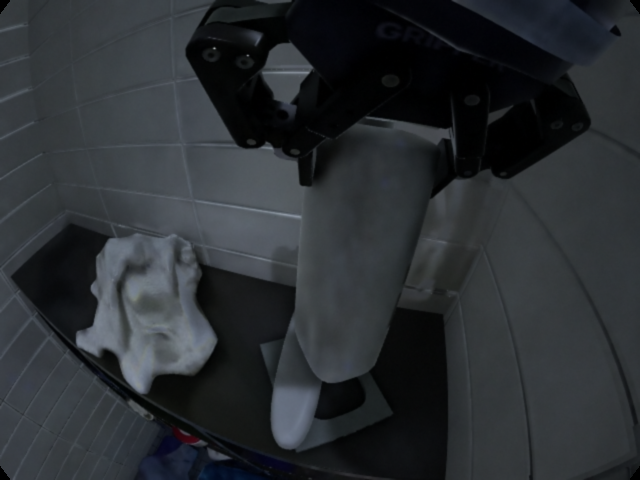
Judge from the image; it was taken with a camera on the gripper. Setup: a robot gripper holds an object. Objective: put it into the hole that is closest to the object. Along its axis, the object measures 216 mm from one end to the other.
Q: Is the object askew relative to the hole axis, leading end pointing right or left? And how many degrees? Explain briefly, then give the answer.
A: Leading end at [332, 346]
50 mm back along its center line: [340, 306]
If it were straight, that would be at [337, 313]
The difference has a component of 1.8 px right
At about 1.28 px/mm, that's 1.8 / 1.28 = 1.4 mm
Its tail end leans asin(1.4 / 50) = 2° that way, so its leading end points left
Answer: 2° left
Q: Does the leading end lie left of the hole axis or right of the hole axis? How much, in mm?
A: 0.8 mm right
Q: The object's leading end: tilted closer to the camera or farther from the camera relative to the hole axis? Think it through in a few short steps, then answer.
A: If it were straight, the object would be seen about 32° from end-on
It's seen about 40° from end-on
Its tail end leans 40 - 32 = 8° farther from the camera, so its leading end points closer to the camera
Answer: Closer
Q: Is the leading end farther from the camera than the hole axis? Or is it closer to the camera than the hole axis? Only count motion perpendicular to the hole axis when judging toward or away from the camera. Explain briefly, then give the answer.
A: Leading end at [332, 346], hole at [326, 378]
Gap along the axis ≈ 35.6 mm
Pushed straight in, it lands at [329, 364]
Its miss has a component of 14.3 px farther from the camera
Scale that way ≈ 0.87 px/mm
Offset = 14.3 / 0.87 = 16.4 mm
Answer: Farther
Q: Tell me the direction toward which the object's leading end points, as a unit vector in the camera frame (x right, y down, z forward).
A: [-0.09, 0.88, 0.46]
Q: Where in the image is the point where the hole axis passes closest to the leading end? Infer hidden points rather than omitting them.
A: [329, 361]
